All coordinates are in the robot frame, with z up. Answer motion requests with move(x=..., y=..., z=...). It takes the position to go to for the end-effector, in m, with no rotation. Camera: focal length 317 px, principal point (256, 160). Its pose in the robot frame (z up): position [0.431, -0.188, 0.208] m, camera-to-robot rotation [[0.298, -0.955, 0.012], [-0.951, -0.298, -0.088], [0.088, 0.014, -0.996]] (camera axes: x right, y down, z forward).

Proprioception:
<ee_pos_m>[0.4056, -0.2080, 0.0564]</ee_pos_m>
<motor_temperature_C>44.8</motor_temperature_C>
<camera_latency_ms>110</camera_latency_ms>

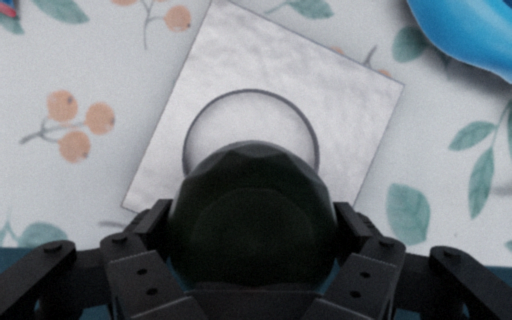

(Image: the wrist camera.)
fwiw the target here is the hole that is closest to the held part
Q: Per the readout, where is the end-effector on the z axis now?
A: 0.0564
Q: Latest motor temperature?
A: 44.8 C
